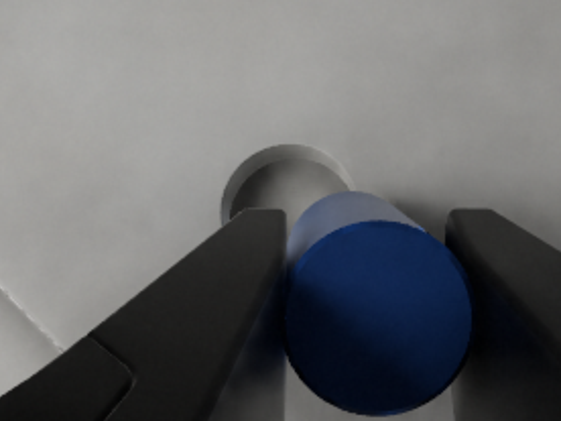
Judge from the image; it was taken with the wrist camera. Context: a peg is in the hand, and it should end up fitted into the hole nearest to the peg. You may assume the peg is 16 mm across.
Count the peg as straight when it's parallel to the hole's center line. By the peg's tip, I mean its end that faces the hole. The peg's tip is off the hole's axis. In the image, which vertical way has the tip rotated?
Up
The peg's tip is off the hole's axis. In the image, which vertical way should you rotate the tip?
Down
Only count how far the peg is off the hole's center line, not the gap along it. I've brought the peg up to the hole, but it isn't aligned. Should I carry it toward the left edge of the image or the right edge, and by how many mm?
The left edge, 8 mm
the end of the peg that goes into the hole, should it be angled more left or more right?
right
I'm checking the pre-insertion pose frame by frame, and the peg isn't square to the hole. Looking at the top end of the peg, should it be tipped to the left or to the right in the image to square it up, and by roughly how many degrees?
To the left, about 4.3°
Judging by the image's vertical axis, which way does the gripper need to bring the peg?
Up
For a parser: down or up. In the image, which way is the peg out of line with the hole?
down
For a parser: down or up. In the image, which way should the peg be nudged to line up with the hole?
up
